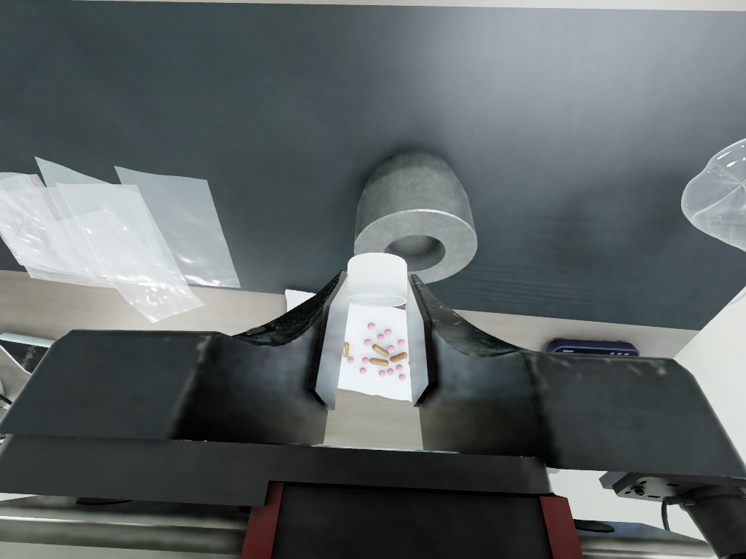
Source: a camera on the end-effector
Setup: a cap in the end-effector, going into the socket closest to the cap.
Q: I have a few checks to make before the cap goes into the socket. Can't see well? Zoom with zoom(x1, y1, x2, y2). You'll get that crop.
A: zoom(230, 140, 460, 370)
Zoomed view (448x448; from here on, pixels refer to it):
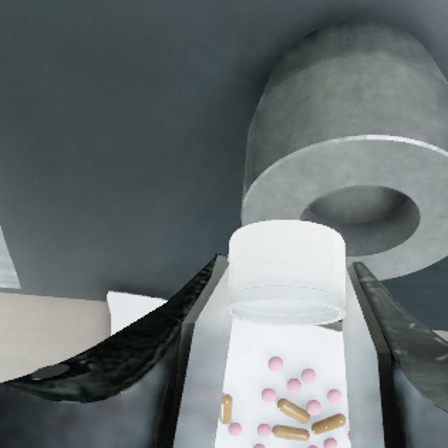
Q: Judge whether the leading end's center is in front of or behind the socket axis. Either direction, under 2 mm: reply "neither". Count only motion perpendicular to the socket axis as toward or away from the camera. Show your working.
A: Leading end at [287, 239], socket at [358, 224]
Gap along the axis ≈ 4.4 mm
Pushed straight in, it lands at [287, 227]
Its miss has a component of 1.1 px away from the viewer
Scale that way ≈ 2.15 px/mm
Offset = 1.1 / 2.15 = 0.5 mm
Answer: neither
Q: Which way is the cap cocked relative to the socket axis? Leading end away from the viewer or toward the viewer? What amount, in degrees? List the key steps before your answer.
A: Leading end at [287, 239]
20 mm back along its center line: [284, 310]
If it were straight, that would be at [285, 303]
The difference has a component of 8.8 px away from the viewer
At about 1.81 px/mm, that's 8.8 / 1.81 = 4.9 mm
Its back end leans asin(4.9 / 20) = 14° that way, so its leading end points toward the viewer
Answer: Toward, 14°
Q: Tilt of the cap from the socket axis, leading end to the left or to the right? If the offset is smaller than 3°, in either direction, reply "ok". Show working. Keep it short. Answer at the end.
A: Leading end at [287, 239]
20 mm back along its center line: [284, 310]
If it were straight, that would be at [285, 303]
The difference has a component of 2.3 px to the left
At about 3.84 px/mm, that's 2.3 / 3.84 = 0.6 mm
Its back end leans asin(0.6 / 20) = 2° that way, so its leading end points to the right
Answer: ok
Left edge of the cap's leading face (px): [230, 239]
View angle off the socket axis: 53°
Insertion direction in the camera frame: [0.03, -0.85, 0.52]
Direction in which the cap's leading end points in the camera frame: [0.04, -0.95, 0.30]
